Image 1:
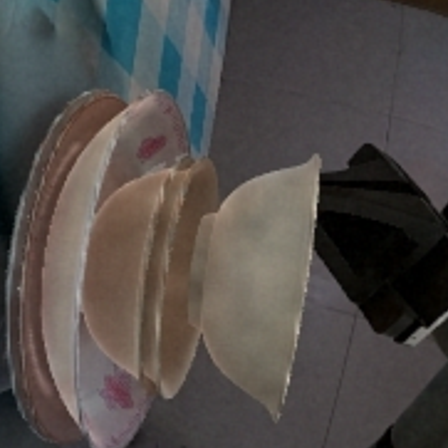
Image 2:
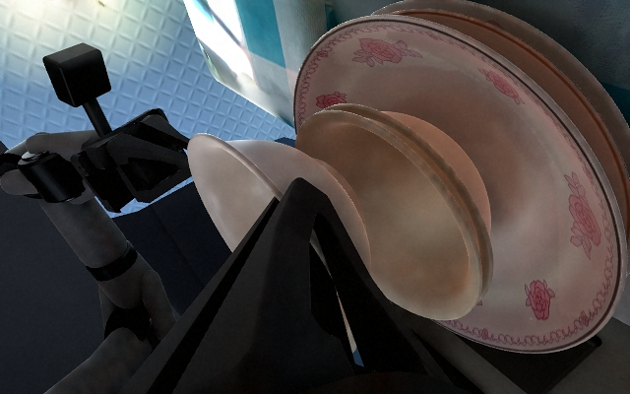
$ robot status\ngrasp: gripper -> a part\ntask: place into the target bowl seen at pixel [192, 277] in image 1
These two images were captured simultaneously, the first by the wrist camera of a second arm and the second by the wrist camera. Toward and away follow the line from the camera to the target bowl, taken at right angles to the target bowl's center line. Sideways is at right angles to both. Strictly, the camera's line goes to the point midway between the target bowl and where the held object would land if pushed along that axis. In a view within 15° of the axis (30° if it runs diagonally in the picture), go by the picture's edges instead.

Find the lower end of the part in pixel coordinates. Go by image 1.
(198,270)

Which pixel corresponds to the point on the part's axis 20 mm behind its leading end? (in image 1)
(245,278)

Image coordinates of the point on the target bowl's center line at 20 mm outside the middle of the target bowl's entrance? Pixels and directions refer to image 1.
(234,286)

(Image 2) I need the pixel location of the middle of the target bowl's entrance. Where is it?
(369,221)

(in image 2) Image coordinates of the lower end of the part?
(329,200)

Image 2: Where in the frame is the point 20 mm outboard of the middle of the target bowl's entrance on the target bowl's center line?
(339,245)

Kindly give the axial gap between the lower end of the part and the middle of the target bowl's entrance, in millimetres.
6.2

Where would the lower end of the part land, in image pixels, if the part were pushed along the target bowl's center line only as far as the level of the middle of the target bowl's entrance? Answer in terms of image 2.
(338,193)

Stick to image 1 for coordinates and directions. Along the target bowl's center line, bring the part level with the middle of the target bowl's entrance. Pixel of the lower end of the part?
(184,267)

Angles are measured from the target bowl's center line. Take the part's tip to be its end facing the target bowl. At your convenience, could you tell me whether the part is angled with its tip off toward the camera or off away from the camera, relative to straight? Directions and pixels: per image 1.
Toward

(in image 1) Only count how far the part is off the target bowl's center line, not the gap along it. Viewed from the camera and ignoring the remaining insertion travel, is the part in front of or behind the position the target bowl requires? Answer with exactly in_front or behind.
in_front

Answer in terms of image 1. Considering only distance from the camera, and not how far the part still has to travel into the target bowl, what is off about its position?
It is too close to the camera

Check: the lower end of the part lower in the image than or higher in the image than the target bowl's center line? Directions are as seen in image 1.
Higher

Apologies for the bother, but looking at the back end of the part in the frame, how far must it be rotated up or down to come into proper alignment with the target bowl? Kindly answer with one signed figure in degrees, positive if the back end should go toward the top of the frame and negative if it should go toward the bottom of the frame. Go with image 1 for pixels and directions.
-2°

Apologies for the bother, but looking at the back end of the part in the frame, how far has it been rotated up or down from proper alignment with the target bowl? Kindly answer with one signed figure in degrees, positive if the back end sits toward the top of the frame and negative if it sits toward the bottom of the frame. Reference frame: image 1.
+2°
